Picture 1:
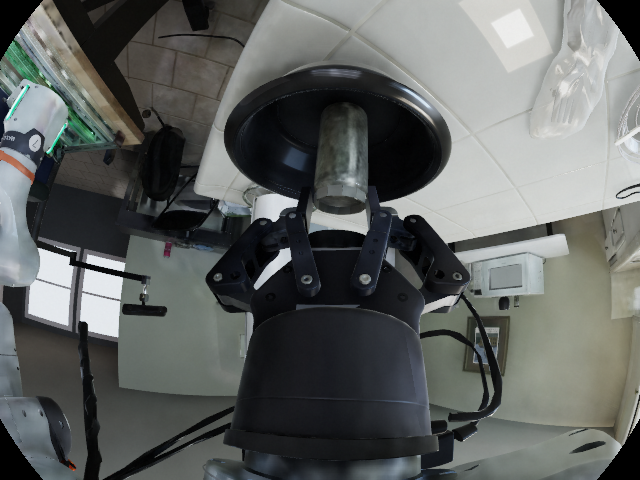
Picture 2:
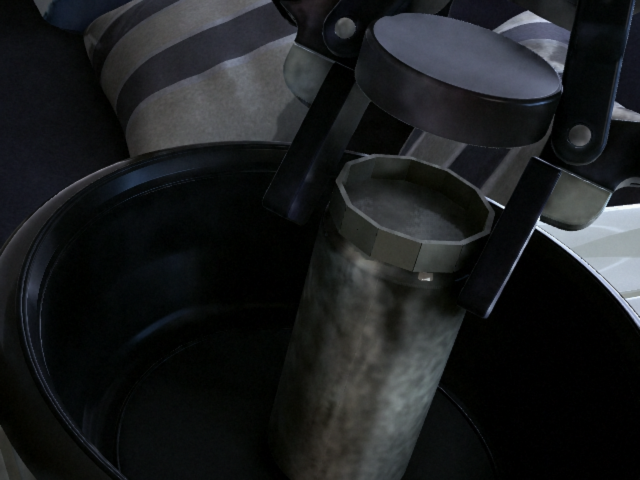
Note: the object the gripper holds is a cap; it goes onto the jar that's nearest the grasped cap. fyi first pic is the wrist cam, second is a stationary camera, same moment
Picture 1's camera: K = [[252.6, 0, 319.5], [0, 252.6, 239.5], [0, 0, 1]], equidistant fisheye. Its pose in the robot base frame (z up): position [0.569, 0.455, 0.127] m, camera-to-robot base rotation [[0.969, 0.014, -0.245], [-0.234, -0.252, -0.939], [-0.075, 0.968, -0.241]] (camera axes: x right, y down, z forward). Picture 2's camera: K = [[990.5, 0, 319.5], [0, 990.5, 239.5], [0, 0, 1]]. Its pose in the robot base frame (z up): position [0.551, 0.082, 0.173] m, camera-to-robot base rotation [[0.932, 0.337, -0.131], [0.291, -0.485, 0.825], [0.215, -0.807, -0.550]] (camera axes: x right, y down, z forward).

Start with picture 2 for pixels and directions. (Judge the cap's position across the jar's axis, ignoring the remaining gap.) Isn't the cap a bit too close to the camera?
No
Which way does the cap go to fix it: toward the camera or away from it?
Toward the camera, 2 mm.
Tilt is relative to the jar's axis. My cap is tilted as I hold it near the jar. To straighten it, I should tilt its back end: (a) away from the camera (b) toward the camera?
b
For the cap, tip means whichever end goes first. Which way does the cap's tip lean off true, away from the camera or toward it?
Toward
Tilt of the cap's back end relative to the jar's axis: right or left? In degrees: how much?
Right, 1°
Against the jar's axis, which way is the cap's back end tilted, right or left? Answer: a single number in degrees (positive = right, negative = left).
1
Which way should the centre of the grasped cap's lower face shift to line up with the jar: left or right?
Left
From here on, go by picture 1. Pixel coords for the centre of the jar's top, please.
[339, 206]
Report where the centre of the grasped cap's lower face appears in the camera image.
[338, 239]
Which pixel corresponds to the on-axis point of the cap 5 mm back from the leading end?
[338, 246]
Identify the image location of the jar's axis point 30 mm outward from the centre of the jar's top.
[337, 246]
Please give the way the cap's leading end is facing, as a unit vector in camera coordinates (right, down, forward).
[0.07, -0.96, 0.28]
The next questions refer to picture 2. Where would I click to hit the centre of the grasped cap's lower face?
[450, 98]
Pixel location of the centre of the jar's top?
[416, 196]
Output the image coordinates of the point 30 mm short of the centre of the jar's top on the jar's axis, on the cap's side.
[452, 82]
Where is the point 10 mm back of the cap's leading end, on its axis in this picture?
[465, 57]
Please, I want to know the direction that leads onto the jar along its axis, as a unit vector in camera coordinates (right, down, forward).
[-0.21, 0.81, 0.55]
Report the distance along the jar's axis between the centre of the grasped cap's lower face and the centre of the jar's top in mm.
26 mm
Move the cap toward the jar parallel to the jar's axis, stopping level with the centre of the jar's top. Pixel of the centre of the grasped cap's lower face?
[419, 194]
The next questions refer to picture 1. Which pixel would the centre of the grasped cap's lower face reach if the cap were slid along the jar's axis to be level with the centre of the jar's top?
[340, 205]
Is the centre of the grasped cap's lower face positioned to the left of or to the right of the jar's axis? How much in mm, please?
0 mm
